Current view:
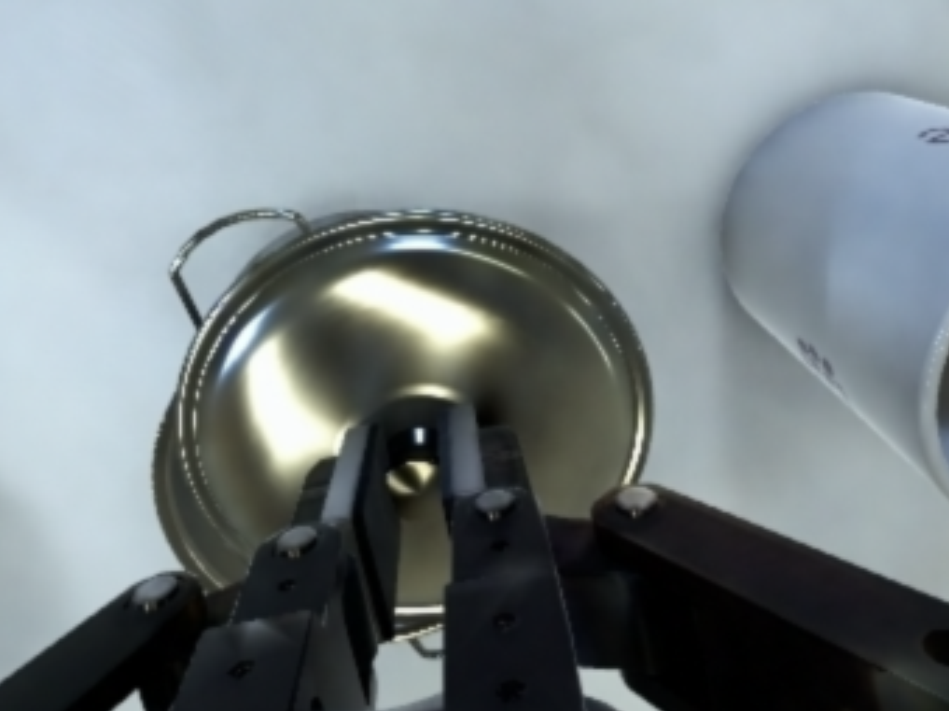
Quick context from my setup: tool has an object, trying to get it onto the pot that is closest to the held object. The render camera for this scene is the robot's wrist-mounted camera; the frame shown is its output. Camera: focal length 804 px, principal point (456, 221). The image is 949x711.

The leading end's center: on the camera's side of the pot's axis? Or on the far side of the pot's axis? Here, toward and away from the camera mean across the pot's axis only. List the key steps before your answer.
Leading end at (418, 433), pot at (369, 481)
Gap along the axis ≈ 14.0 mm
Pushed straight on, it lands at (414, 397)
Its miss has a component of 79.4 px towards the camera
Scale that way ≈ 3.86 px/mm
Offset = 79.4 / 3.86 = 20.6 mm
Final answer: camera's side
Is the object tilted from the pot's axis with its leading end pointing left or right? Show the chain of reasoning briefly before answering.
Leading end at (418, 433)
10 mm back along its center line: (419, 463)
If it were straight, that would be at (422, 462)
The difference has a component of 2.8 px left
At about 5.22 px/mm, that's 2.8 / 5.22 = 0.5 mm
Its rear end leans asin(0.5 / 10) = 3° that way, so its leading end points right
Final answer: right
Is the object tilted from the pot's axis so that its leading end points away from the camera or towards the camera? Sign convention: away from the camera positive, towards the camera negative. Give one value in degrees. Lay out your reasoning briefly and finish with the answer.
Leading end at (418, 433)
10 mm back along its center line: (419, 463)
If it were straight, that would be at (422, 462)
The difference has a component of 1.3 px away from the camera
At about 4.44 px/mm, that's 1.3 / 4.44 = 0.3 mm
Its rear end leans asin(0.3 / 10) = 2° that way, so its leading end points towards the camera
Final answer: -2
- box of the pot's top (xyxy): [151, 289, 573, 646]
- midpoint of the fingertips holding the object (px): (419, 463)
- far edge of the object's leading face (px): (427, 616)
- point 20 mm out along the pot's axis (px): (370, 541)
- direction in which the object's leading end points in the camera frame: [-0.06, -0.34, 0.94]
